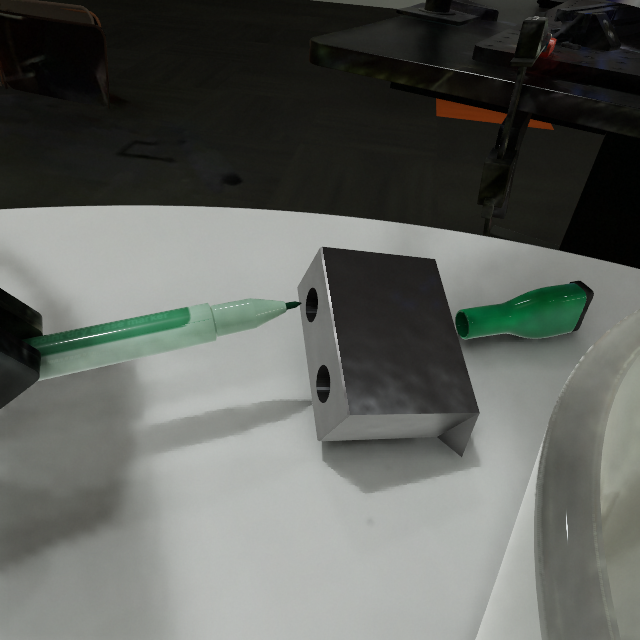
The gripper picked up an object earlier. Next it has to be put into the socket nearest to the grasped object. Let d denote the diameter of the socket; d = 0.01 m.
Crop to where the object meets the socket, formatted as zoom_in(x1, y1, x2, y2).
zoom_in(200, 190, 370, 360)
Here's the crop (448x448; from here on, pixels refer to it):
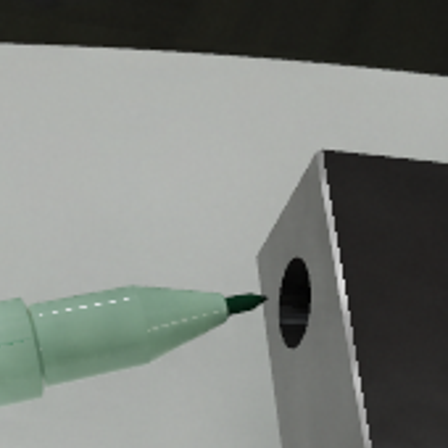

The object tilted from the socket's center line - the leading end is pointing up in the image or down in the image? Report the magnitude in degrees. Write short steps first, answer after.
Leading end at (270, 297)
20 mm back along its center line: (80, 337)
If it were straight, that would be at (78, 284)
The difference has a component of 52.7 px down in the image
At about 10.08 px/mm, that's 52.7 / 10.08 = 5.2 mm
Its back end leans asin(5.2 / 20) = 15° that way, so its leading end points up in the image
Answer: Up, 15°

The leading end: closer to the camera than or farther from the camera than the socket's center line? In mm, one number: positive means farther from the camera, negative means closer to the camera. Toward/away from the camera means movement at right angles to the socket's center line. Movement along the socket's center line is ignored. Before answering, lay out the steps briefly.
Leading end at (270, 297), socket at (294, 303)
Gap along the axis ≈ 4.4 mm
Pushed straight in, it lands at (309, 300)
Its miss has a component of 15.3 px closer to the camera
Scale that way ≈ 3.27 px/mm
Offset = 15.3 / 3.27 = 4.7 mm
Answer: -4.7
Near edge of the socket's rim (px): (310, 304)
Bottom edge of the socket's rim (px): (291, 349)
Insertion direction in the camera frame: [0.93, 0.05, 0.36]
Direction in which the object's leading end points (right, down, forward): [0.93, -0.21, 0.29]
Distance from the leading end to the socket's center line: 4.7 mm
